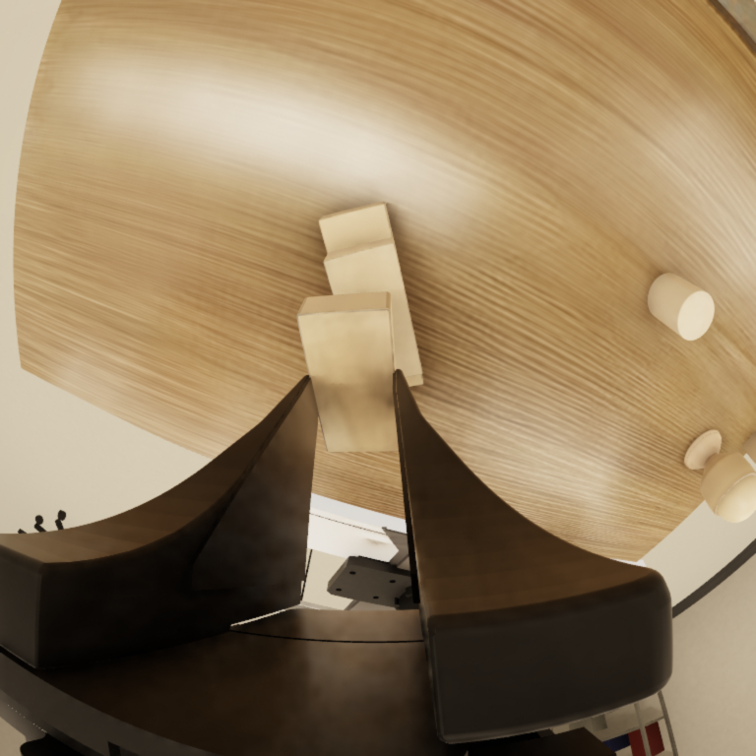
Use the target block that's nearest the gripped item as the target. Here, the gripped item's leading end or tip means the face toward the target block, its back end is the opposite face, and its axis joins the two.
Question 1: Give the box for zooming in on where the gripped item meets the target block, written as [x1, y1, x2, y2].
[230, 140, 560, 470]
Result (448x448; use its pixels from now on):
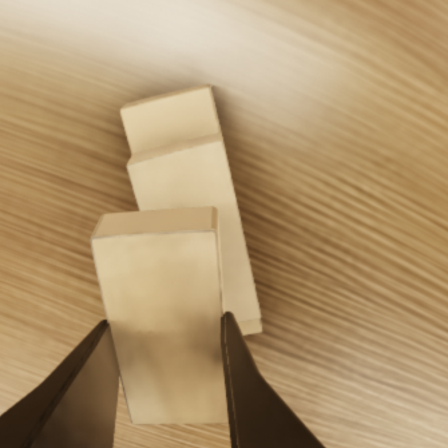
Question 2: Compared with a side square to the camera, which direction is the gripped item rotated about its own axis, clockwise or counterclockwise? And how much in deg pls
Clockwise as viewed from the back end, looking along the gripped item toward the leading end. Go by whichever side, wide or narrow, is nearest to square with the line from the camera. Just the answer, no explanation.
14 degrees counterclockwise
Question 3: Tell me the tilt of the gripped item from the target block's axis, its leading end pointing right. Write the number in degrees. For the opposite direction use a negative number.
1
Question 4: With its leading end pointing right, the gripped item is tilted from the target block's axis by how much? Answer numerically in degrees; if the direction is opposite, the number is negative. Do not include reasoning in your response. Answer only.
1
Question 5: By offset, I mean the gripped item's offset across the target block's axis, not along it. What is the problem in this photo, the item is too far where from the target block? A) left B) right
A
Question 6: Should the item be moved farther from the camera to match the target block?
No
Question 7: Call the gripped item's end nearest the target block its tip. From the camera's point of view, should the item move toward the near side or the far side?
Toward the near side.
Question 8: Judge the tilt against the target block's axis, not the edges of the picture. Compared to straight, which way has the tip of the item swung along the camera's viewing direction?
Toward the camera
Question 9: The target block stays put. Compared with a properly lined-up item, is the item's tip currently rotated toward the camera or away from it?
The tip is rotated 3° toward the camera.
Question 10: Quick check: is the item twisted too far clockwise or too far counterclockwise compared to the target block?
clockwise
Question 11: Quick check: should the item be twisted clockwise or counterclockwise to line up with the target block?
counterclockwise
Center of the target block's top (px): (197, 245)
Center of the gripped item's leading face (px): (171, 311)
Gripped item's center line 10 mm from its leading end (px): (168, 331)
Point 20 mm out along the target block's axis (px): (196, 273)
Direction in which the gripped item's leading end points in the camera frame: [0.04, -0.56, 0.83]
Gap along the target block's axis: 25.1 mm
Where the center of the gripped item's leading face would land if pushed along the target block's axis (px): (176, 272)
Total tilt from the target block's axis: 3 degrees
